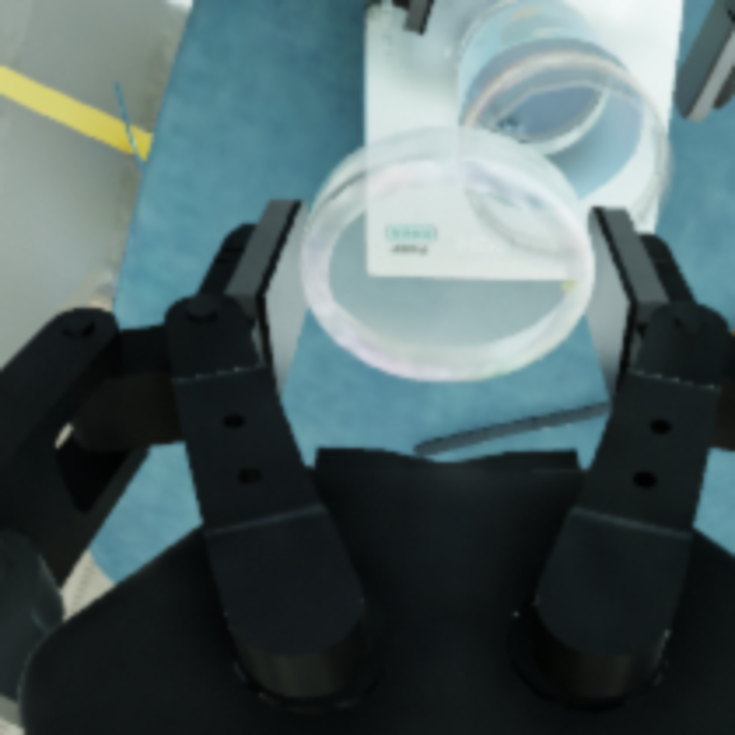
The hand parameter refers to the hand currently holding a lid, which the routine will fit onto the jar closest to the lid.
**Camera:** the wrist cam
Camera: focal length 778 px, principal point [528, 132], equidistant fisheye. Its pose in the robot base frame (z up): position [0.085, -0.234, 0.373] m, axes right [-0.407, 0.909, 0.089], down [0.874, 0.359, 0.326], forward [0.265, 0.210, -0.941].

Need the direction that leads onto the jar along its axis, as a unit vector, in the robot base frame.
[0.00, 0.00, -1.00]
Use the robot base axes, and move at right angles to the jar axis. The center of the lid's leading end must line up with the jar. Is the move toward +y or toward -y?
+y
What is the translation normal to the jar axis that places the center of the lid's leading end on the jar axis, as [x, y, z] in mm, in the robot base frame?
[-10.6, 28.2, 0.0]
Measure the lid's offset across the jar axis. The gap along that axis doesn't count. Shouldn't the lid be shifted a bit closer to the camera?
No
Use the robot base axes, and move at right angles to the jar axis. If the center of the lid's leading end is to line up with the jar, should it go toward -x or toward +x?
-x
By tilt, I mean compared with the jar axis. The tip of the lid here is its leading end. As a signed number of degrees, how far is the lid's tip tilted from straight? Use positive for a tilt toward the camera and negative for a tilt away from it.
+10.1°
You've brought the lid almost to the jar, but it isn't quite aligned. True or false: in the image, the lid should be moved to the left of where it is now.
False
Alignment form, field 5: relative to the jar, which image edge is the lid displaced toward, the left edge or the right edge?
Left edge
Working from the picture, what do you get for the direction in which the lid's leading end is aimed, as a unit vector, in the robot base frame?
[-0.17, -0.06, -0.98]
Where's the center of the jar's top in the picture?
[571, 179]
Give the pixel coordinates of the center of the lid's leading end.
[447, 248]
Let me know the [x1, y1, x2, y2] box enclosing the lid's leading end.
[308, 125, 587, 347]
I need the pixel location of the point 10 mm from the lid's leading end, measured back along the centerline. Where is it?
[446, 281]
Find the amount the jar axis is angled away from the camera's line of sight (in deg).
24.0
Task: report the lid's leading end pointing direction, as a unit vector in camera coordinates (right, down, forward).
[-0.07, -0.49, 0.87]
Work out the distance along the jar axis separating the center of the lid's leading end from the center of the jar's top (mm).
37.9
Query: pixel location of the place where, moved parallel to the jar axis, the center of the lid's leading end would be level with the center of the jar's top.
[448, 176]
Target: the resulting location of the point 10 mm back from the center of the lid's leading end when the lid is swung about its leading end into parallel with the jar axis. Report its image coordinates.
[446, 273]
